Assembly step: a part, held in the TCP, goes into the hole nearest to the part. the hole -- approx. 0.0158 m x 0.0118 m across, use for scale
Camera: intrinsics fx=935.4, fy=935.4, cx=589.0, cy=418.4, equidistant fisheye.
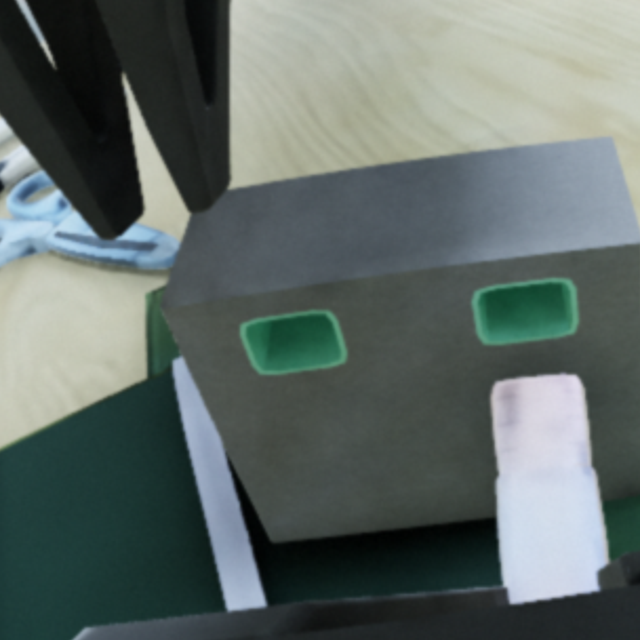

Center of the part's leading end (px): x=536, y=388
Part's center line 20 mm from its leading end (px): x=547, y=488
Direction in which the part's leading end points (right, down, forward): [-0.11, -0.77, 0.63]
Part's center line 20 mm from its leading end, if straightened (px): x=548, y=482
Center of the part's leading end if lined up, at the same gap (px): x=533, y=369
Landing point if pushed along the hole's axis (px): x=529, y=331
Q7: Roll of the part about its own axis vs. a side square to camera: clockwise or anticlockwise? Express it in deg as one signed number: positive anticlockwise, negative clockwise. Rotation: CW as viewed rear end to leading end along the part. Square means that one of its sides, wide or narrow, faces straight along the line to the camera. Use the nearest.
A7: -1
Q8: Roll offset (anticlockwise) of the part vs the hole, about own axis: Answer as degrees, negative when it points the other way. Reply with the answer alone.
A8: -1
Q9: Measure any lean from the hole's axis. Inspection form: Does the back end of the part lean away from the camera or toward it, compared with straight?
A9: The back end leans 4° away from the camera.
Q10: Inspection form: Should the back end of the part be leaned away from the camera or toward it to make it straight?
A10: The back end should be leaned 4° toward the camera.
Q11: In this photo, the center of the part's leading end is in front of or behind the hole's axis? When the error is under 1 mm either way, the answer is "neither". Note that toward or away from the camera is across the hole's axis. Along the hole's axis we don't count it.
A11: Behind
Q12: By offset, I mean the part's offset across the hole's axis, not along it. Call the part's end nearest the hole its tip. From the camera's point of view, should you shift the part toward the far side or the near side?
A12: The near side
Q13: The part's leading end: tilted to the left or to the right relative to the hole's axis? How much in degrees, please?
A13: 1 deg right
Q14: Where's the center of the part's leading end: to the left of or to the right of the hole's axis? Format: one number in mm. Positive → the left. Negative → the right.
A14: -0.2
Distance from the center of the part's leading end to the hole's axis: 4.3 mm
